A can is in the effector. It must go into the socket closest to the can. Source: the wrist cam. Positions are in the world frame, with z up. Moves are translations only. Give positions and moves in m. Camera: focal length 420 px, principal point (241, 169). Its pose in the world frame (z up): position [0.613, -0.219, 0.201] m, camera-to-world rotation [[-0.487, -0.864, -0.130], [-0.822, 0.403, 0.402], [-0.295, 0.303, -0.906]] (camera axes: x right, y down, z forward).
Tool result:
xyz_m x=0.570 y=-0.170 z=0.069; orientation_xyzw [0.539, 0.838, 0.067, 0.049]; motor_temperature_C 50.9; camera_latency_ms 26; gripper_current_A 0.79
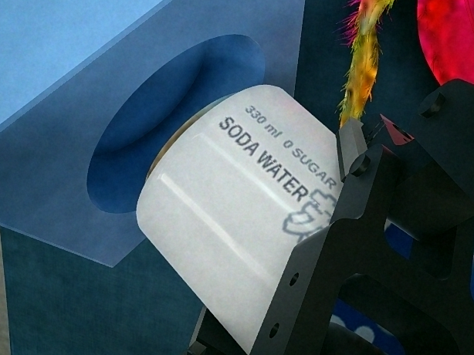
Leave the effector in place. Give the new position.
x=0.570 y=-0.170 z=0.069
